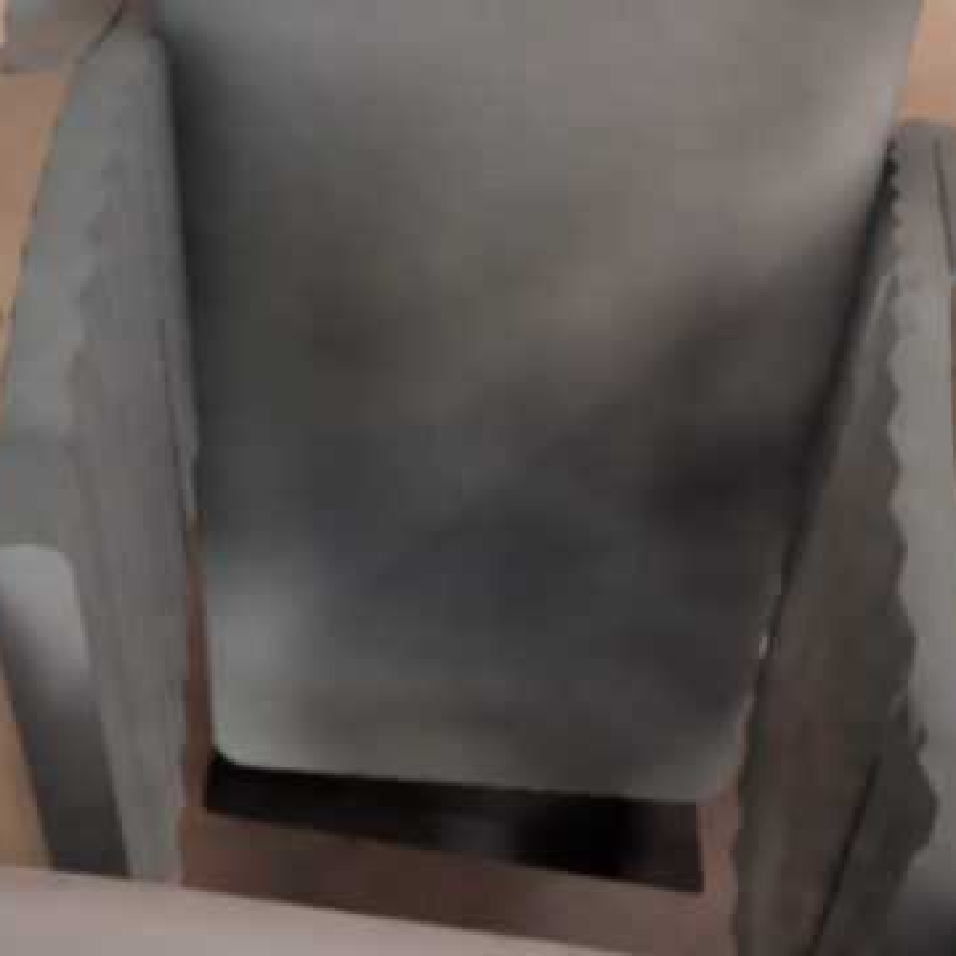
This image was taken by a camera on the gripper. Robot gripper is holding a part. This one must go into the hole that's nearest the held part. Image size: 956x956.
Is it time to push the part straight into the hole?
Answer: Not yet. Tilt the part's rear end 8° to the right and 7° away from the viewer, pivoting on its leading end. Move the part 3 mm toward the viewer. Then slide it straight in.
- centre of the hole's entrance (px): [458, 741]
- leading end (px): [474, 675]
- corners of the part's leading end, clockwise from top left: [264, 555], [702, 587], [715, 812], [221, 771]
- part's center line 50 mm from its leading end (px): [507, 297]
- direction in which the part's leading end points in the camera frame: [-0.01, 0.70, 0.72]
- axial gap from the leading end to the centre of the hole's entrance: 7 mm
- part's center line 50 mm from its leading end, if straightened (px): [590, 276]
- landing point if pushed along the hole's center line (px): [460, 723]
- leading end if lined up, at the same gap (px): [472, 693]
